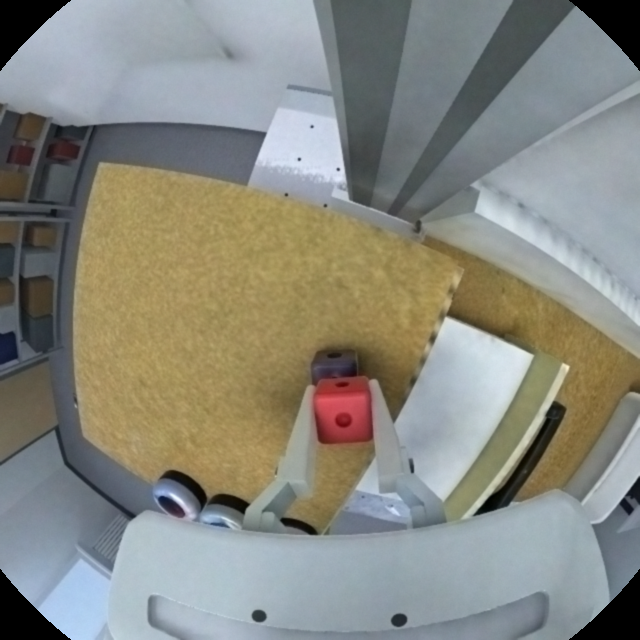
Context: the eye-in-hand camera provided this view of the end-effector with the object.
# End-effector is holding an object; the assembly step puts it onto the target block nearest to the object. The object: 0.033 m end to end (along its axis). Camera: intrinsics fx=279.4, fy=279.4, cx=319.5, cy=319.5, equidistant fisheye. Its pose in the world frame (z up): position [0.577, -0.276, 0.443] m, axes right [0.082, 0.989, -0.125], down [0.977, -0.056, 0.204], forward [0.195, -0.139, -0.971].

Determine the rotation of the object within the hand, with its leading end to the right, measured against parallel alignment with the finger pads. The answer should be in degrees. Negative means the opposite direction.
-0.3

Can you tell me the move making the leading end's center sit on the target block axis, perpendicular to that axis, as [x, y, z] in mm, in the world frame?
[-4.3, -8.4, 0.0]

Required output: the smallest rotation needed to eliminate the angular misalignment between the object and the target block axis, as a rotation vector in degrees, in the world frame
[1, 7, 0]

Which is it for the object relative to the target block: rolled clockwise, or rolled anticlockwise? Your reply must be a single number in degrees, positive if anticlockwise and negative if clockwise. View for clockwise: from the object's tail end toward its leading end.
2.0

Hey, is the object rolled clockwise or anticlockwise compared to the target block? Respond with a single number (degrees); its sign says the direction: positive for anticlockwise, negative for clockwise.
2.0

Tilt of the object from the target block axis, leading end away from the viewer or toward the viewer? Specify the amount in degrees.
7.0 deg away

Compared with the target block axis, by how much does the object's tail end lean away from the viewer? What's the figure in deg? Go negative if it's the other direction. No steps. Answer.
-7.0

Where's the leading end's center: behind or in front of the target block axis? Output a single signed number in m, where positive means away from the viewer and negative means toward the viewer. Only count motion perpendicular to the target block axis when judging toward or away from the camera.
0.003

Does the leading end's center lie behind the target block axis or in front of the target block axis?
behind

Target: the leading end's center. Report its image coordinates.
(345, 399)

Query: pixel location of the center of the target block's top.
(334, 384)

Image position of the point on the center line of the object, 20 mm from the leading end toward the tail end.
(344, 411)

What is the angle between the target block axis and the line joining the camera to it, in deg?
25.4

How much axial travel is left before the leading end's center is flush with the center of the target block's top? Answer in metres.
0.016 m

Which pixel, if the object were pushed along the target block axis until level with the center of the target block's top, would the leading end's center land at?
(346, 389)
